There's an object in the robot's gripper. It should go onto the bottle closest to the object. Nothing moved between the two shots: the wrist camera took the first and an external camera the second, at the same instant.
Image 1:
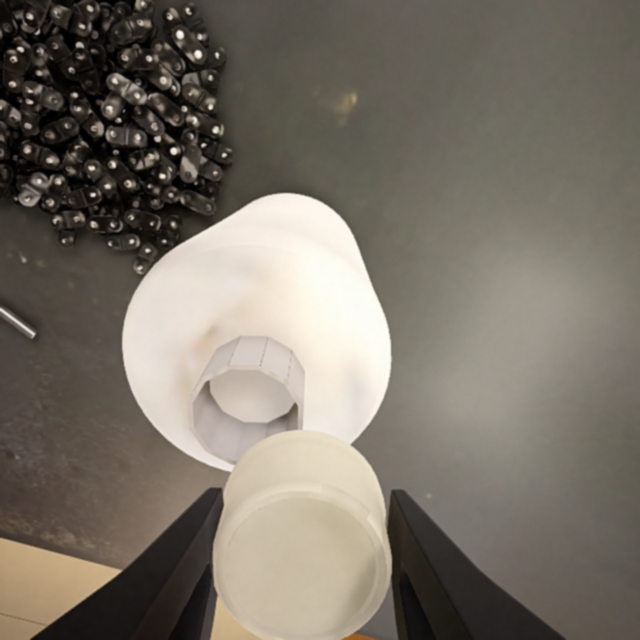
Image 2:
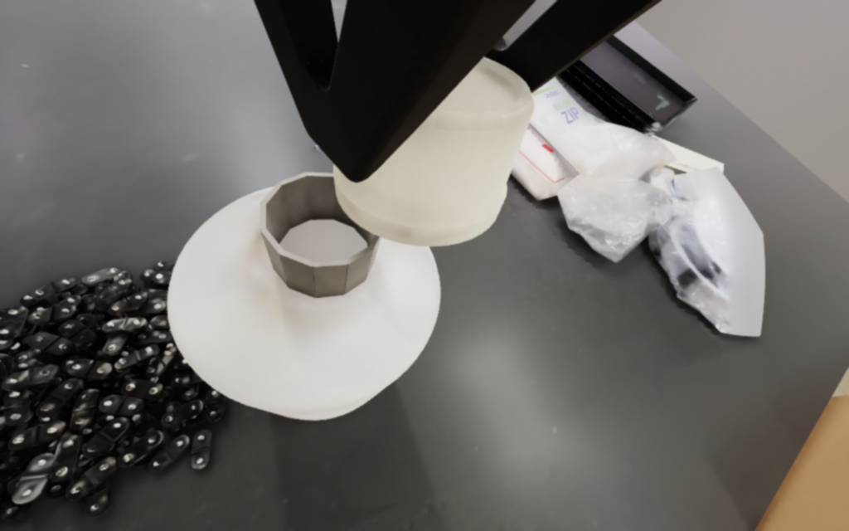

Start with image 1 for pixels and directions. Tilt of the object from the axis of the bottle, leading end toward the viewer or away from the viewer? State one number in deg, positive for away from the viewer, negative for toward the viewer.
12
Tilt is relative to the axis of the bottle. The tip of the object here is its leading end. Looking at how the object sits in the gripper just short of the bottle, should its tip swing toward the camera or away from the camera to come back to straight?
Its tip should swing 12° toward the camera.
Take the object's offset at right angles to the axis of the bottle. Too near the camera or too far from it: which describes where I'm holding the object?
Too far from it.
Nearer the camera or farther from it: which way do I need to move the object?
Nearer the camera.
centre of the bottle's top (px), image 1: [245, 416]
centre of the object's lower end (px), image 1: [303, 504]
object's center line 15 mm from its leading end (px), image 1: [302, 539]
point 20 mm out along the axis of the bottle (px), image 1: [233, 462]
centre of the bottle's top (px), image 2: [325, 215]
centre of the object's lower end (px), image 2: [420, 190]
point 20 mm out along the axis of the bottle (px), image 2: [324, 157]
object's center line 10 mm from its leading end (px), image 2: [426, 153]
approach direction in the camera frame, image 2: [-0.29, 0.47, 0.83]
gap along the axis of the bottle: 16 mm
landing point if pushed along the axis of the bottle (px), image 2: [405, 227]
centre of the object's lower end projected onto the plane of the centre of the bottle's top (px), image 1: [305, 464]
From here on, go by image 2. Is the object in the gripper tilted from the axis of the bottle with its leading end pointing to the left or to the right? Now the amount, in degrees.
9° right
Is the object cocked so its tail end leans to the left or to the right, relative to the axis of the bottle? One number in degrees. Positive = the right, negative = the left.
-9
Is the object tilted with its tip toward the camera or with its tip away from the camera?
It's tilted 8° with its tip toward the camera.
